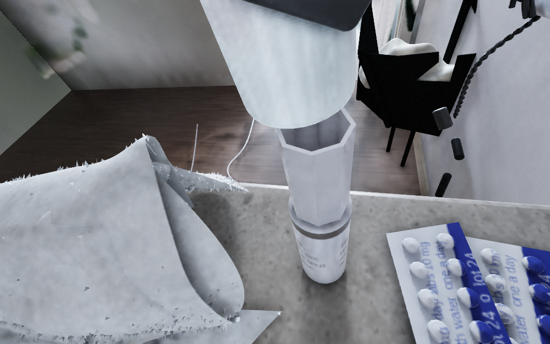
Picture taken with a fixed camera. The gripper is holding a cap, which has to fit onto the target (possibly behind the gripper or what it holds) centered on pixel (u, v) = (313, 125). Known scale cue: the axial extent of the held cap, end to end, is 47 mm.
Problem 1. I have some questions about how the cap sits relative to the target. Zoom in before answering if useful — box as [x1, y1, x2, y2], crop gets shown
[180, 20, 420, 260]
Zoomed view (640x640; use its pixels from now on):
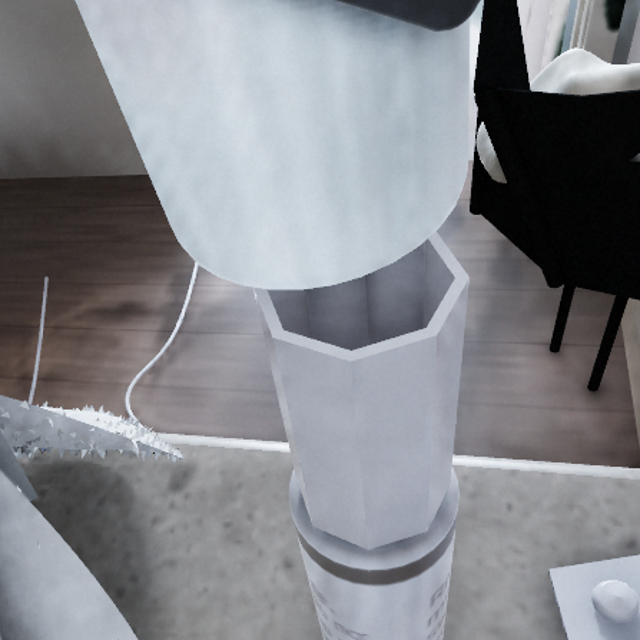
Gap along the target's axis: 0.0122 m
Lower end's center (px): x=316, y=195
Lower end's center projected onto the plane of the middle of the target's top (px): x=326, y=284
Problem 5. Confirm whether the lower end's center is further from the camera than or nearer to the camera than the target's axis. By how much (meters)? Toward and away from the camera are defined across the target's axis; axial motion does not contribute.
0.0000 m
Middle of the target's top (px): x=357, y=280
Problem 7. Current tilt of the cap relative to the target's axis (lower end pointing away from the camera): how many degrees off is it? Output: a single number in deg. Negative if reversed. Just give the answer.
+2
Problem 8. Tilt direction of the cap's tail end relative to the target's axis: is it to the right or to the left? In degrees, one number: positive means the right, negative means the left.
-4
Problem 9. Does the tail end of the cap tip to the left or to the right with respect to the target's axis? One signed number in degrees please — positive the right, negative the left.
-4
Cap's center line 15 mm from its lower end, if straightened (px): x=298, y=47
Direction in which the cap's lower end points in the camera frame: [0.24, 0.58, 0.78]
